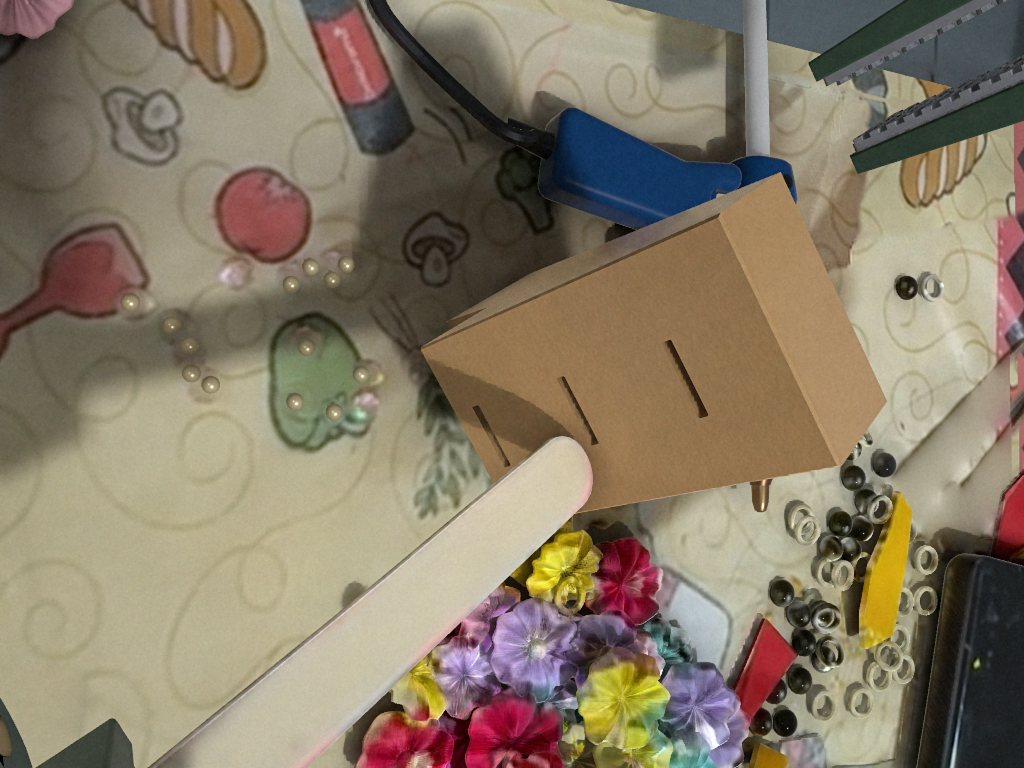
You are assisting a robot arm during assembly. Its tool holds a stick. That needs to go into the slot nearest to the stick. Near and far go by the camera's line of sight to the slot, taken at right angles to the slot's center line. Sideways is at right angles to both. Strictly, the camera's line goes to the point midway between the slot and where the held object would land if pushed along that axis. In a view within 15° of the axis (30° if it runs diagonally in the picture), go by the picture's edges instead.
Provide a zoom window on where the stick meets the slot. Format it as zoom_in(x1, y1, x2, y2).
zoom_in(380, 350, 690, 660)
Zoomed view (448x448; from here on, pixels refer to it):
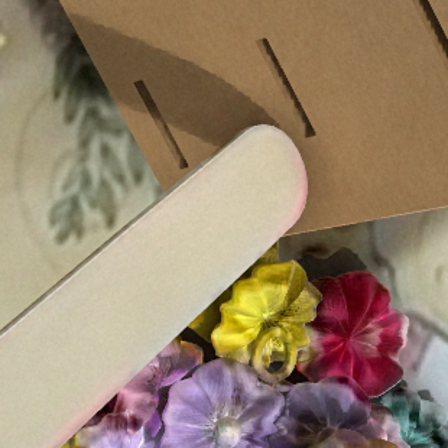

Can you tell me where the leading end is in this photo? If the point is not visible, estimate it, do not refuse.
(296, 152)

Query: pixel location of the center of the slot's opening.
(285, 88)

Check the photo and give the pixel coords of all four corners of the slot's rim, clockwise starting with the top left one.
(254, 41), (265, 37), (316, 135), (305, 138)

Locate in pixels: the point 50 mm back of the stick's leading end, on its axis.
(51, 369)

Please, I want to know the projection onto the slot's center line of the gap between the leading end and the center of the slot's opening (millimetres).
2 mm

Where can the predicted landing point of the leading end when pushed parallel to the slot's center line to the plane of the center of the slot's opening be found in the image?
(303, 146)

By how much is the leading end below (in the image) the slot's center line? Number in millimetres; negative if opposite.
8

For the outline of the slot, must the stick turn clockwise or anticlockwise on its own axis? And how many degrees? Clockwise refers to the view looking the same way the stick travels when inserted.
anticlockwise, 1°
